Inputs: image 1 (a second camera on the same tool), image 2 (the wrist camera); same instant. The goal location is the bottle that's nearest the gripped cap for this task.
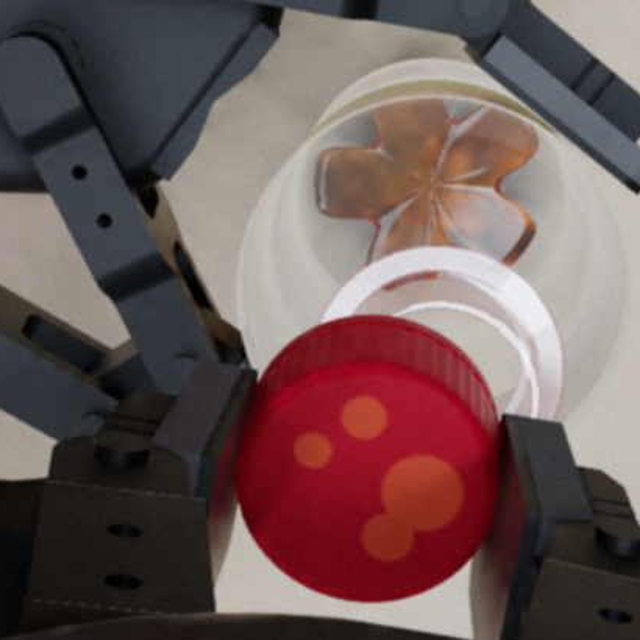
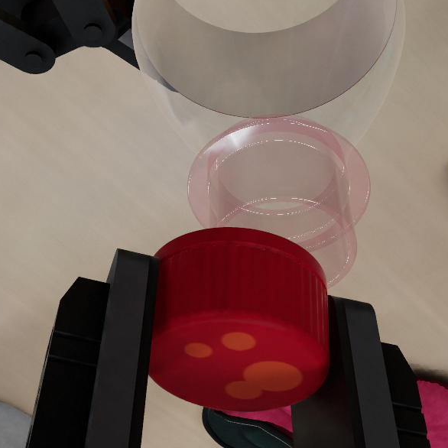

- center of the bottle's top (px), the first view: (437, 400)
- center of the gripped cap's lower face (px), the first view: (373, 433)
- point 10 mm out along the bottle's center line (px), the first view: (436, 422)
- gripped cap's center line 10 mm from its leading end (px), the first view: (368, 467)
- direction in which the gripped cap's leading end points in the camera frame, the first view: [0.05, -0.32, 0.95]
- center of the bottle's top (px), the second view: (282, 251)
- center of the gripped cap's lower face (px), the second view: (235, 281)
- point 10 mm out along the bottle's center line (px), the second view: (284, 298)
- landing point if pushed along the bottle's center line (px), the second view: (236, 257)
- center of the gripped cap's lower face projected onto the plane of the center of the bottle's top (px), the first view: (375, 421)
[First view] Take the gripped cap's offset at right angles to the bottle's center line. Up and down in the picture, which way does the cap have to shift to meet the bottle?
Up
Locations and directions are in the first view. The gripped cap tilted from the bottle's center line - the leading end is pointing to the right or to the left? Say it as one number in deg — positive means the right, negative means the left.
1
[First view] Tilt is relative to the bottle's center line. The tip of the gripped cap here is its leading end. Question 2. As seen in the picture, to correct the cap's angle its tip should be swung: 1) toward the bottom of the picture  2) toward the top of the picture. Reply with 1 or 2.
1
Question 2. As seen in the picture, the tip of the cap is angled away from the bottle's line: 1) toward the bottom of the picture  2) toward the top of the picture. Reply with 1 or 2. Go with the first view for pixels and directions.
2
